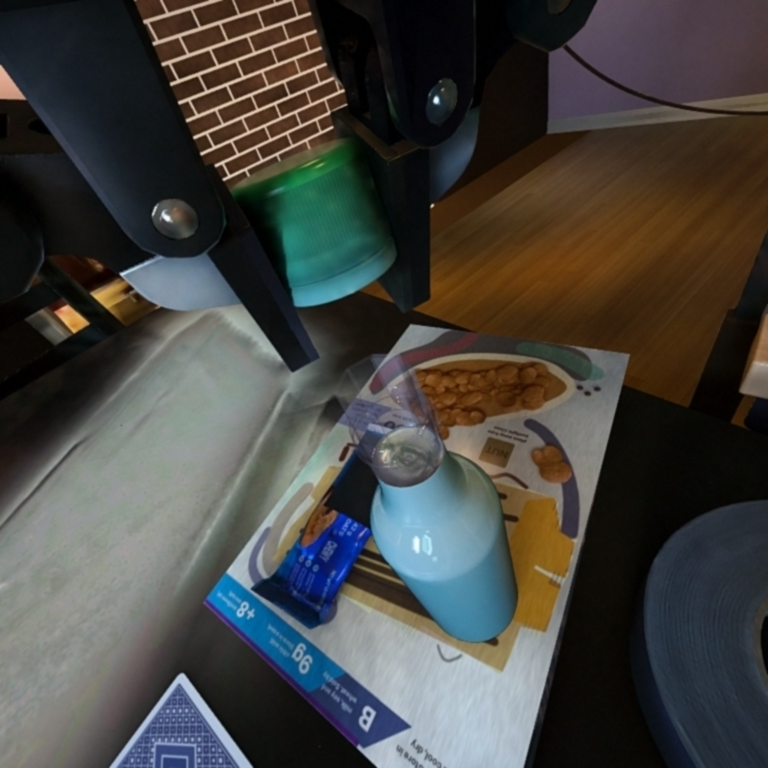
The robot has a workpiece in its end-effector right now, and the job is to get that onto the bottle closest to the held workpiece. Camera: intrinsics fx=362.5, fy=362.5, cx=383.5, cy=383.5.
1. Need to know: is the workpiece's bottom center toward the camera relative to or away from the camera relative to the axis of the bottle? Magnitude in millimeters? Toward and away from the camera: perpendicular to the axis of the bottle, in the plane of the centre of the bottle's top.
away, 5 mm
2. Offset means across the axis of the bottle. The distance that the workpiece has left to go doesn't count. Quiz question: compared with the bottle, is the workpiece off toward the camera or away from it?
Away from it
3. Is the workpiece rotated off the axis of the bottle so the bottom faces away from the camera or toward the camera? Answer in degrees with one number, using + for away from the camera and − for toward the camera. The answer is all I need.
-3
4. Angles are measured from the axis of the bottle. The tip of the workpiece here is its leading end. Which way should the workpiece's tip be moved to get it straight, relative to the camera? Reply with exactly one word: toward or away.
away
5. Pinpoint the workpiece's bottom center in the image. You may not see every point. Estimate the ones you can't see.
(337, 272)
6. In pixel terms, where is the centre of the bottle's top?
(372, 380)
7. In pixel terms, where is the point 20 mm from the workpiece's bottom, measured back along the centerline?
(292, 166)
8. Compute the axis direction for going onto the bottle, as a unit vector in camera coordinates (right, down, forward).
[0.30, 0.70, 0.65]
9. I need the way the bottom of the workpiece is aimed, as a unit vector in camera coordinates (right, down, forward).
[0.31, 0.72, 0.62]
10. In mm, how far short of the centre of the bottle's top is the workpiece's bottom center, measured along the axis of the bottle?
26 mm
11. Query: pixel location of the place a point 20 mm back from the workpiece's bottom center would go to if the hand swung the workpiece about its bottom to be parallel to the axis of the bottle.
(292, 167)
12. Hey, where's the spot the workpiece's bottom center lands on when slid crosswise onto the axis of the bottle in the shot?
(329, 286)
